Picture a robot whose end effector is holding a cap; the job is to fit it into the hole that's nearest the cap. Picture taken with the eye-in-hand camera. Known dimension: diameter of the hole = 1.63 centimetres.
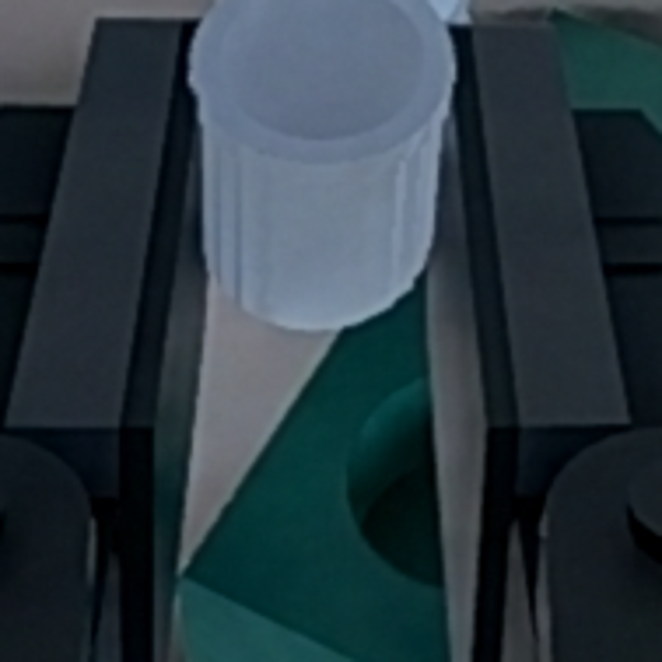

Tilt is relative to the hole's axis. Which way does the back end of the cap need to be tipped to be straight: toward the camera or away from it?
The back end needs to be tipped away from the camera.
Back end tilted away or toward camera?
toward
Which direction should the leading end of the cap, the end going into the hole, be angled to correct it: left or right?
right
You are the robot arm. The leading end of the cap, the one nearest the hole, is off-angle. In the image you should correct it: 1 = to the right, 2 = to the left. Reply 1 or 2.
1
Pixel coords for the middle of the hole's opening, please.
[468, 474]
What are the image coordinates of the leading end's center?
[316, 244]
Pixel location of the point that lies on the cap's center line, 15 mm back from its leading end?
[322, 80]
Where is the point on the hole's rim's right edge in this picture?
[590, 465]
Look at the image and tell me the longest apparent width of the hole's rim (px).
246 px
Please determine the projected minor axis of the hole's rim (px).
221 px
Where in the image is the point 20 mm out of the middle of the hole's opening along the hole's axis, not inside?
[466, 287]
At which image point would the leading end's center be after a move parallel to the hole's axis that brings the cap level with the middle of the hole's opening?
[332, 476]
